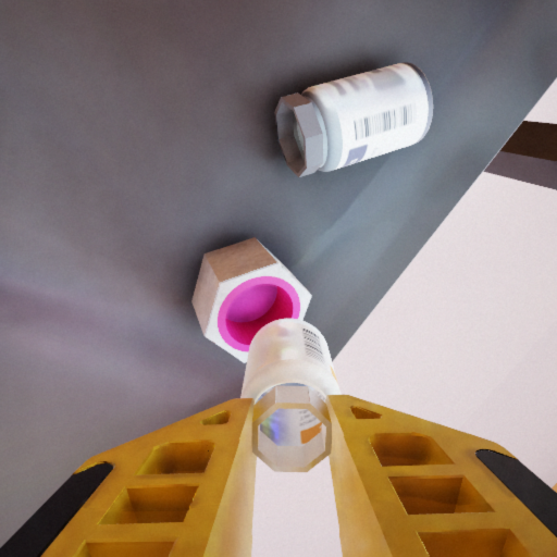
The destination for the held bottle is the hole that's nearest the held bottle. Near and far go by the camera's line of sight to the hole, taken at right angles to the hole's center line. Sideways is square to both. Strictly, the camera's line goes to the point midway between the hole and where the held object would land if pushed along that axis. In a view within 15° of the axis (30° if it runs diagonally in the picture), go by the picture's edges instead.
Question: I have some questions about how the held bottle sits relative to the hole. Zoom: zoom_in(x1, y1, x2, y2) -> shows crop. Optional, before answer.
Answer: zoom_in(150, 210, 430, 490)
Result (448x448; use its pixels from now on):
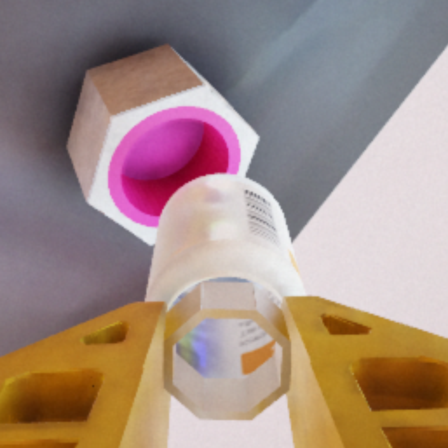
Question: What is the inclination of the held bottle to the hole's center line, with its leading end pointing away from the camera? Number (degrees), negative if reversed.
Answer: 21
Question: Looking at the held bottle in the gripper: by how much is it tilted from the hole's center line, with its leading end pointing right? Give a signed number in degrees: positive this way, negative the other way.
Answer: 13
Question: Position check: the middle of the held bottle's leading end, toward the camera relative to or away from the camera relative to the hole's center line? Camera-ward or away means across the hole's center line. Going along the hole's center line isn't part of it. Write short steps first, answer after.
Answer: Leading end at x=221, y=231, hole at x=176, y=169
Gap along the axis ≈ 29.2 mm
Pushed straight in, it lands at x=176, y=160
Its miss has a component of 8.0 px toward the camera
Scale that way ≈ 3.35 px/mm
Offset = 8.0 / 3.35 = 2.4 mm
Answer: Toward
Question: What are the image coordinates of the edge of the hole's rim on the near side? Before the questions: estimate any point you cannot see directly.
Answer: x=150, y=128
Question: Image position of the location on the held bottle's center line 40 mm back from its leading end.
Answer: x=227, y=357
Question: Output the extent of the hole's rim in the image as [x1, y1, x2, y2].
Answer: [121, 118, 228, 216]
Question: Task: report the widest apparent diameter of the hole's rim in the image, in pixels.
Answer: 114 px
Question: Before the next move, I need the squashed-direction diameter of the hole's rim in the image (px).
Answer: 91 px
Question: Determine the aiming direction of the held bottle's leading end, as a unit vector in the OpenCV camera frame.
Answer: [0.00, -0.25, 0.97]
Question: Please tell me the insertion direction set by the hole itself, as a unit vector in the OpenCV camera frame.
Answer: [-0.35, -0.42, 0.83]
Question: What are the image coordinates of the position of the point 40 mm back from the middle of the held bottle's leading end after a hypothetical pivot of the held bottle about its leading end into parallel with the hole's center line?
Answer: x=323, y=388
